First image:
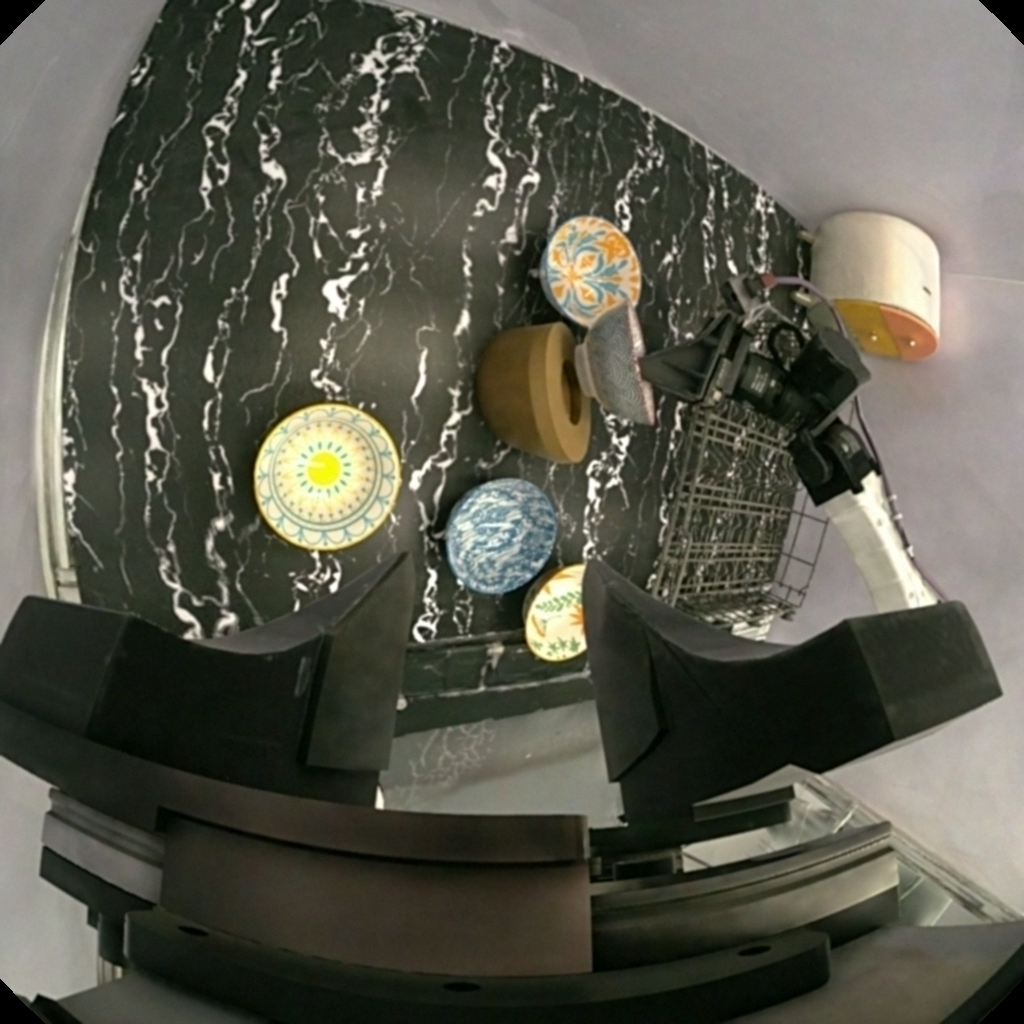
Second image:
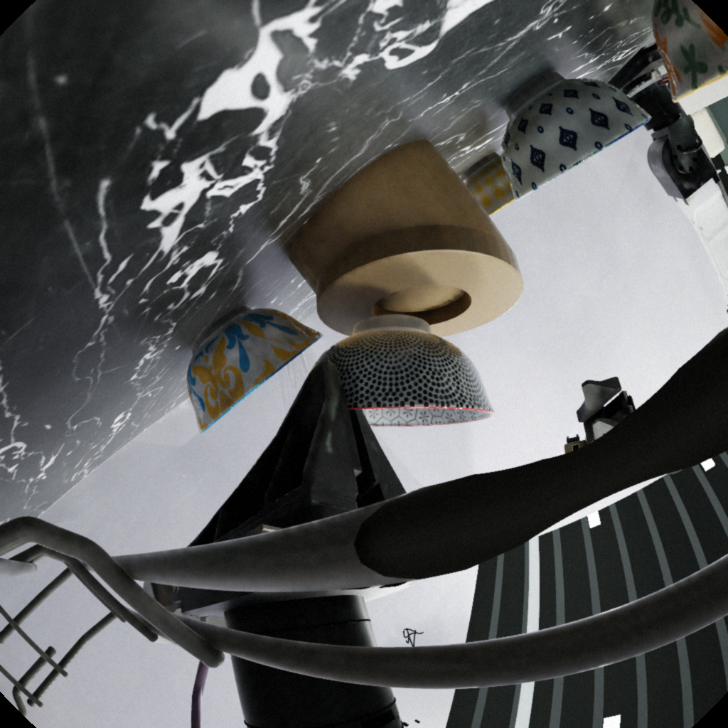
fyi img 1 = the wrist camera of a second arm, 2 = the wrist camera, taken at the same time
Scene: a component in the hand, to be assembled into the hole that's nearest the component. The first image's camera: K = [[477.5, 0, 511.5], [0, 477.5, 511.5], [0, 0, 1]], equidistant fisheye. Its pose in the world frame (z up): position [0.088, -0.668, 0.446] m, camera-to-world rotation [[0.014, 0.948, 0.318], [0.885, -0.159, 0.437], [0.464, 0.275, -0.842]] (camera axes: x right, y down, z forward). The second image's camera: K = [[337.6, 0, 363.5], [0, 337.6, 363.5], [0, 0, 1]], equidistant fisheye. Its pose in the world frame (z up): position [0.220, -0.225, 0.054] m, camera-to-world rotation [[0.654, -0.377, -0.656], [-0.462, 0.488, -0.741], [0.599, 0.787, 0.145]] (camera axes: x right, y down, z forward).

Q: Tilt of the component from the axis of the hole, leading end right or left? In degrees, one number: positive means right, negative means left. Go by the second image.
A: 4

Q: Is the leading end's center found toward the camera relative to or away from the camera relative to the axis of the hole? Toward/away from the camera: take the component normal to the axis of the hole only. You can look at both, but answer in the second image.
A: Away

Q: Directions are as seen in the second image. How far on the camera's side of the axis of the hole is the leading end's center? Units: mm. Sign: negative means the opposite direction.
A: -3.0
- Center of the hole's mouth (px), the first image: (571, 391)
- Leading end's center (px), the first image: (582, 371)
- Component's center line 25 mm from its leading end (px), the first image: (607, 366)
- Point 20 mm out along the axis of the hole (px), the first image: (592, 389)
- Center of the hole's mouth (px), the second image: (421, 308)
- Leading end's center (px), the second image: (392, 328)
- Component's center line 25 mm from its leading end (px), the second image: (392, 366)
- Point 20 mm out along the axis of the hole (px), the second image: (426, 338)
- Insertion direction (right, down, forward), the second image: [-0.07, -0.96, 0.26]
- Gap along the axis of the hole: 9.9 mm
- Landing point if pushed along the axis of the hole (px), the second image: (390, 314)
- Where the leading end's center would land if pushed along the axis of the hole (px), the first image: (572, 372)

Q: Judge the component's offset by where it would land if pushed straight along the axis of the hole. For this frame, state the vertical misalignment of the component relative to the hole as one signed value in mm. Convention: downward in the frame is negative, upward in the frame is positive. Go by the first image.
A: +18.0 mm

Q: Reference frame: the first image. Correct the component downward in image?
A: Yes
